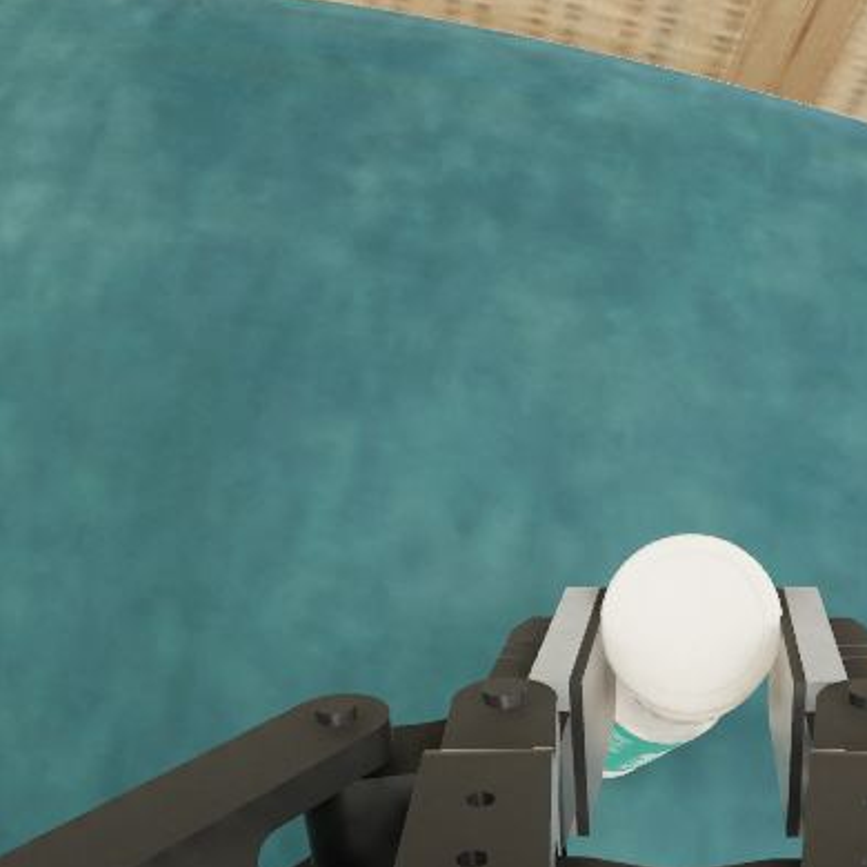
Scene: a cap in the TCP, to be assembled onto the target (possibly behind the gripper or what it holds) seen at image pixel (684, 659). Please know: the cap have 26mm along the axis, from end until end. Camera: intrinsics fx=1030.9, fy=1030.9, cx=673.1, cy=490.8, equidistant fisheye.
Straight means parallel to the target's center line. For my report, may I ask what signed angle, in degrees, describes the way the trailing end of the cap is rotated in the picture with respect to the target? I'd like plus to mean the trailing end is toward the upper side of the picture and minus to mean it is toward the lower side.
-7°

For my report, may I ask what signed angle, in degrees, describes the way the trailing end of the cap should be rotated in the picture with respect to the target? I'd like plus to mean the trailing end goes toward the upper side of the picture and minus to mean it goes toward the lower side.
+7°

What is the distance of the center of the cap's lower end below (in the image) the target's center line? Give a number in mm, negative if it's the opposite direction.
-1.8

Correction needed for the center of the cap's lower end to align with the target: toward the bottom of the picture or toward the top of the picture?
down

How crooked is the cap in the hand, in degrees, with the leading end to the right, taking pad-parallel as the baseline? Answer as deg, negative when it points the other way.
-1

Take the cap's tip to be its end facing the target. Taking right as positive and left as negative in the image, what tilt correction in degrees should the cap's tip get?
-14°

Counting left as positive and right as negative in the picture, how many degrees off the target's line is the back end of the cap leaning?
14°
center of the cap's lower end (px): x=690, y=643
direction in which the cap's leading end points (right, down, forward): [0.02, 0.26, 0.97]
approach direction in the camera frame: [-0.22, 0.36, 0.91]
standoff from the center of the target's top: 3.8 mm
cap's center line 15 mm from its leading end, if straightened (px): x=714, y=621
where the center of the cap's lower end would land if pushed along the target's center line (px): x=685, y=648
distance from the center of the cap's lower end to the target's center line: 1.8 mm
